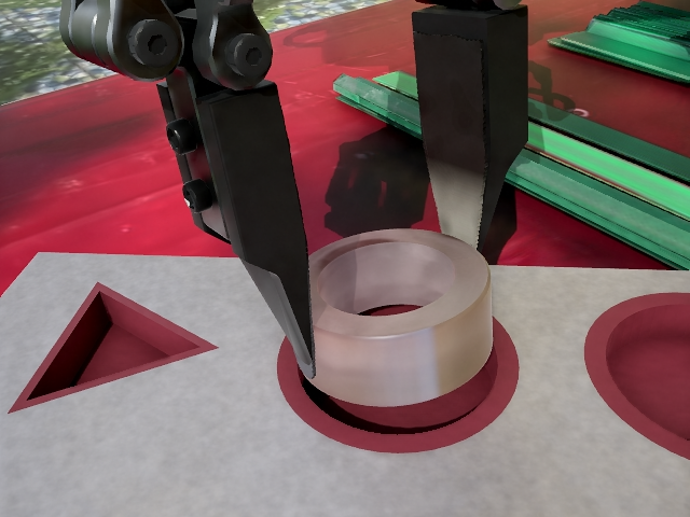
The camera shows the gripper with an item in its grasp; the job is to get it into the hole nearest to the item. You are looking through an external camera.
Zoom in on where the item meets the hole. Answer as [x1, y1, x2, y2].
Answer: [160, 117, 560, 517]
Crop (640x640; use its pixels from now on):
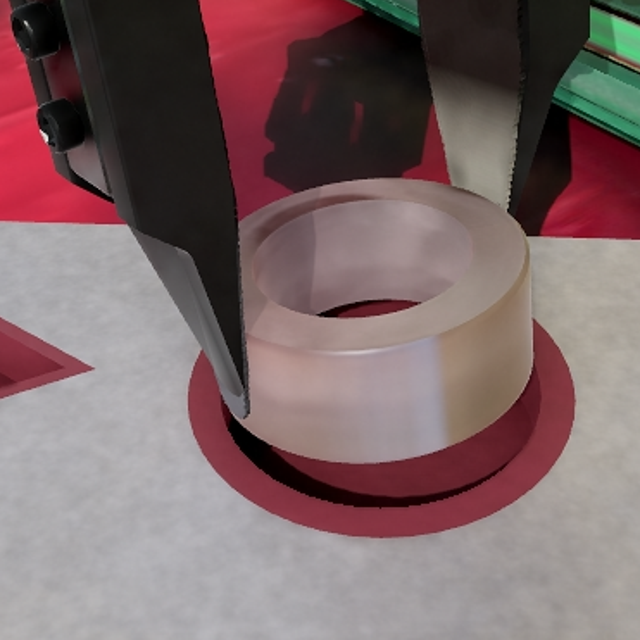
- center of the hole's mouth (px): [378, 382]
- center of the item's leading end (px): [374, 358]
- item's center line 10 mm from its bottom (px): [366, 296]
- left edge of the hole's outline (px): [220, 382]
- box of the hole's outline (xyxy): [220, 283, 540, 508]
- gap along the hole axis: 0.0043 m
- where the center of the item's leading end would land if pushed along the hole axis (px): [374, 381]
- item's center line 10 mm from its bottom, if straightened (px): [373, 301]

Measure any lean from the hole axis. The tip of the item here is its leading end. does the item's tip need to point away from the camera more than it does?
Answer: yes

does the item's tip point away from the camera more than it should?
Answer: no

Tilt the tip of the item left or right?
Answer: Left

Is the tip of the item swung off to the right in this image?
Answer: Yes.
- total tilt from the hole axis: 7°
